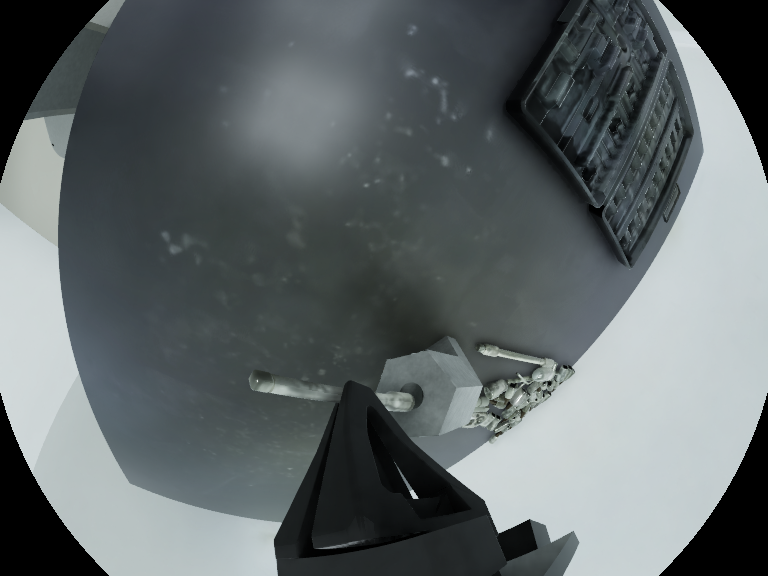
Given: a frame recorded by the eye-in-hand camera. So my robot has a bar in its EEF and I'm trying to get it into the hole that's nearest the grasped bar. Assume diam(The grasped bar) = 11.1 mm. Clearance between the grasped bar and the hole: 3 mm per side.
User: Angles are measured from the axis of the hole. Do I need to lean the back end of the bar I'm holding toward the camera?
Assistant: Yes.
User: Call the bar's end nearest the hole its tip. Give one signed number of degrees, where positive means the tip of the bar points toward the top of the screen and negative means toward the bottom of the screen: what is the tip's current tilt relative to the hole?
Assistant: -5
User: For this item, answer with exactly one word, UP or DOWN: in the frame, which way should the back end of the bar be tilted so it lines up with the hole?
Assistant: DOWN
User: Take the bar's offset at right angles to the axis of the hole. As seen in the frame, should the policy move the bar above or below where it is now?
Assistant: Above
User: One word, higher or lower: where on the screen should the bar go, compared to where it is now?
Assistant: higher
